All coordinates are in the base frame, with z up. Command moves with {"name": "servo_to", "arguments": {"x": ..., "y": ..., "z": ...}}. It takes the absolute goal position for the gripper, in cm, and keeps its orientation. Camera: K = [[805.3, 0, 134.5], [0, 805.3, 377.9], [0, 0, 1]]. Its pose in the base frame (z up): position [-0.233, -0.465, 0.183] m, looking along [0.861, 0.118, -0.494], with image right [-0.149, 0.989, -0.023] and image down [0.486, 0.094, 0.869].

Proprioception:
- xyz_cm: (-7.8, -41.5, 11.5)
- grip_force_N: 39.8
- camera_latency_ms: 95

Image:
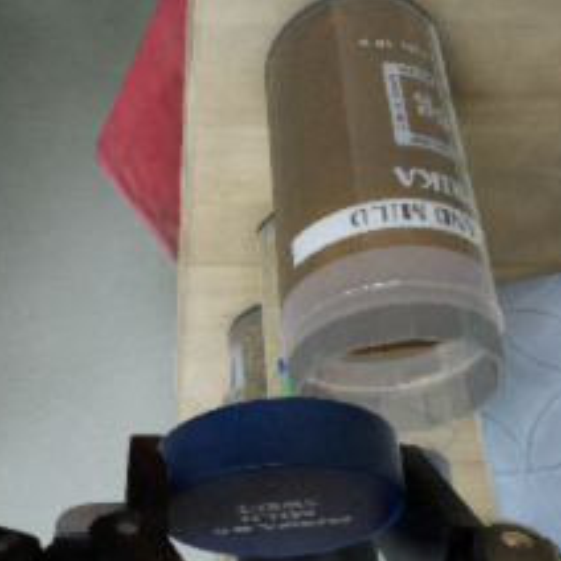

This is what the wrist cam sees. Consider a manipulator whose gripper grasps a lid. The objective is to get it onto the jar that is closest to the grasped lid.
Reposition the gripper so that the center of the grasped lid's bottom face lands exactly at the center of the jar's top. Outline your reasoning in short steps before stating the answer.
Now at (-7.8, -41.5, 11.5)
Move by (-0.9, 2.4, -1.3)
x: -7.8 - 0.9 = -8.7
y: -41.5 + 2.4 = -39.1
z: 11.5 - 1.3 = 10.2
=> {"name": "servo_to", "arguments": {"x": -8.7, "y": -39.1, "z": 10.2}}
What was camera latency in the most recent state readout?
95 ms
